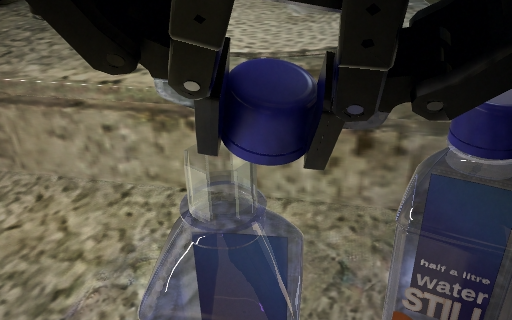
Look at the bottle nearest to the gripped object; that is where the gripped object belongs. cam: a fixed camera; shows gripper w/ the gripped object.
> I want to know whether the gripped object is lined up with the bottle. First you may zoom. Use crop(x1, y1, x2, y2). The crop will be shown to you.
crop(120, 0, 420, 300)
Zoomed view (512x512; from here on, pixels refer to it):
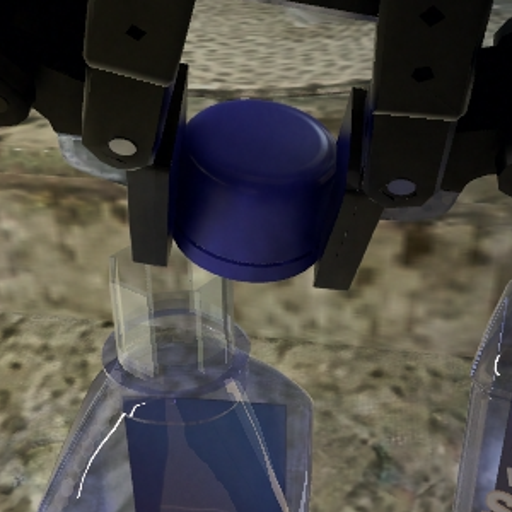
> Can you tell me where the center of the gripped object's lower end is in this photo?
(248, 229)
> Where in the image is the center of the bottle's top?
(169, 263)
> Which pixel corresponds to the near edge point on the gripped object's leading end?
(251, 282)
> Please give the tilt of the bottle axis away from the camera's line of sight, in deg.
60.4°
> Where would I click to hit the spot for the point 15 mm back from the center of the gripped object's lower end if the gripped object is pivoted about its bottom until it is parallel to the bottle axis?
(247, 160)
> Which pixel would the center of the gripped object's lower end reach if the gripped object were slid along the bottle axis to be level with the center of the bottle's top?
(248, 249)
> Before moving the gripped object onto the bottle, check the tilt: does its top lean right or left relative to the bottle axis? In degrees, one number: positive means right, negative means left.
7.1
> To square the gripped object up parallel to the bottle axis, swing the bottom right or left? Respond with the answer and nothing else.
Right
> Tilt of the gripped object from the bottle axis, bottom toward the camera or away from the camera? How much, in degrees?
Away, 12.8°
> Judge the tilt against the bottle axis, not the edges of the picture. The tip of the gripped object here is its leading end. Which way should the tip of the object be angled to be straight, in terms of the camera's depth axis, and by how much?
Toward the camera, 12.8°
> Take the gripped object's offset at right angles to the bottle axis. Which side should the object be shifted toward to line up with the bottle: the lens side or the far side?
the lens side
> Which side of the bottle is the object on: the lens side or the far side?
the far side
